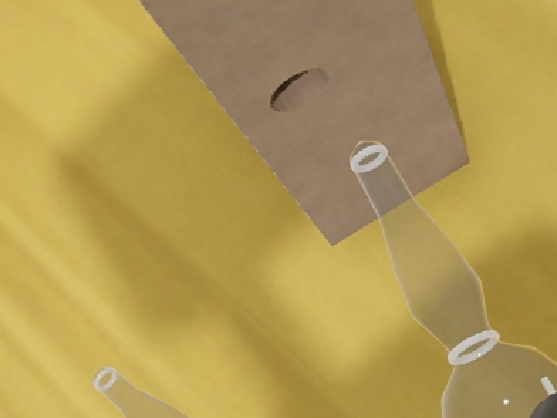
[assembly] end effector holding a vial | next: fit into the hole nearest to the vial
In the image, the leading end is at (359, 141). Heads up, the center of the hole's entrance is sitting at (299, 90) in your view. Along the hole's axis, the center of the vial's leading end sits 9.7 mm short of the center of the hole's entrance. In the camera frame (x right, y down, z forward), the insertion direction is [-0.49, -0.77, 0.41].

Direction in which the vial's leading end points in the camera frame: [-0.44, -0.77, 0.46]
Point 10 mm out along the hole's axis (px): (335, 148)
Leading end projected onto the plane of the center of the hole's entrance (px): (324, 85)

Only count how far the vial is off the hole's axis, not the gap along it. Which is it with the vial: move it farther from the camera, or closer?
Move it closer to the camera, 2.4 mm.

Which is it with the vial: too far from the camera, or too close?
Too far from the camera, 2.4 mm.

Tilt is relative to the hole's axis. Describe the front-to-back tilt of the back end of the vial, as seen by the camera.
Leaning toward the camera

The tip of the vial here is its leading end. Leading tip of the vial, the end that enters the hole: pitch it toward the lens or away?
Toward the lens

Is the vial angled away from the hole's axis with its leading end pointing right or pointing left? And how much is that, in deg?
2° right

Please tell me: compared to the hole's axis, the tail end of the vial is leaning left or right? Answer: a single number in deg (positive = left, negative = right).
2
